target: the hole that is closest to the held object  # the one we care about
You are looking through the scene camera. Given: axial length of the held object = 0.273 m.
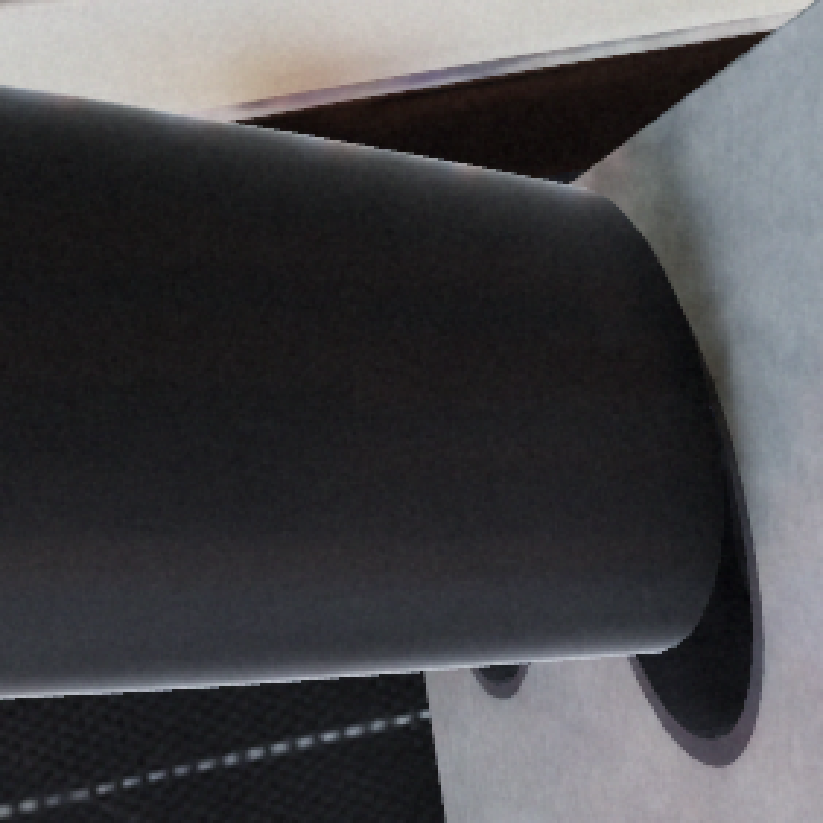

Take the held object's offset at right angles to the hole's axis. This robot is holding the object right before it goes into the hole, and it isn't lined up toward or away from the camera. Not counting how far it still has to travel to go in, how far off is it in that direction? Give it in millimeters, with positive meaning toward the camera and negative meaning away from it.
+2 mm

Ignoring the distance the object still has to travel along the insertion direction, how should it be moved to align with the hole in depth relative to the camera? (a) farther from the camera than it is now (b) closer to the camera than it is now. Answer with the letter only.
a

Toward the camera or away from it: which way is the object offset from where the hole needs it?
Toward

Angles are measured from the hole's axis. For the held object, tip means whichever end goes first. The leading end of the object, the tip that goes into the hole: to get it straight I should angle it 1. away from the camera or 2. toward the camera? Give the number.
2

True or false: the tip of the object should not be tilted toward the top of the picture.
False

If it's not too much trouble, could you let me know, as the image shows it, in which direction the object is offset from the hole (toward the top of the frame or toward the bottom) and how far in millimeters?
Toward the top of the frame, 8 mm
